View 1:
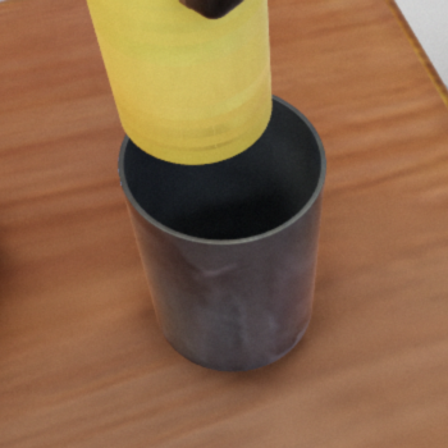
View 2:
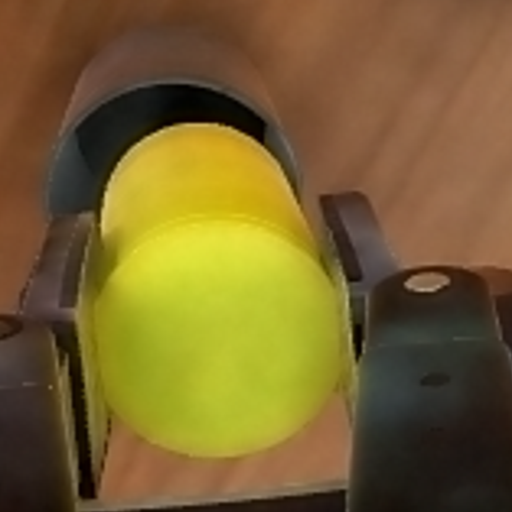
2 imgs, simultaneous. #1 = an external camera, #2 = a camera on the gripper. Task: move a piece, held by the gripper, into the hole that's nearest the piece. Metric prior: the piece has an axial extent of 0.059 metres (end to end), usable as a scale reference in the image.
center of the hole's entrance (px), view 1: [224, 159]
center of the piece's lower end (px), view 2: [197, 213]
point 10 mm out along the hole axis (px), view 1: [221, 127]
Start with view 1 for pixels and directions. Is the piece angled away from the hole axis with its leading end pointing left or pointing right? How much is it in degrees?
1.8 degrees right
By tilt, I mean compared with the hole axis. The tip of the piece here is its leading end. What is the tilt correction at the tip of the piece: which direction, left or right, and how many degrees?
Left, 1.8°
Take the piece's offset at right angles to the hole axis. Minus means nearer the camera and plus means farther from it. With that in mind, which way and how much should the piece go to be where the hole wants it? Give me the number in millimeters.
-1.0 mm
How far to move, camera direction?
1.0 mm toward the camera.
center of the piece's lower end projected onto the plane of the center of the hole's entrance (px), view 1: [202, 157]
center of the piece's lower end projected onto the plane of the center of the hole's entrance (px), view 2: [195, 187]
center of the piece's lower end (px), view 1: [196, 106]
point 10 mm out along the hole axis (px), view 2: [174, 220]
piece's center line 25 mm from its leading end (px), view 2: [204, 259]
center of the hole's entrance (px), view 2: [173, 202]
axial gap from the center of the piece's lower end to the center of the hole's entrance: 15.4 mm
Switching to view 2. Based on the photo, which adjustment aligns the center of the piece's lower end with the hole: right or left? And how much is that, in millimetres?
3.8 mm left
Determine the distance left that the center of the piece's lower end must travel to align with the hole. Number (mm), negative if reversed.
+3.8
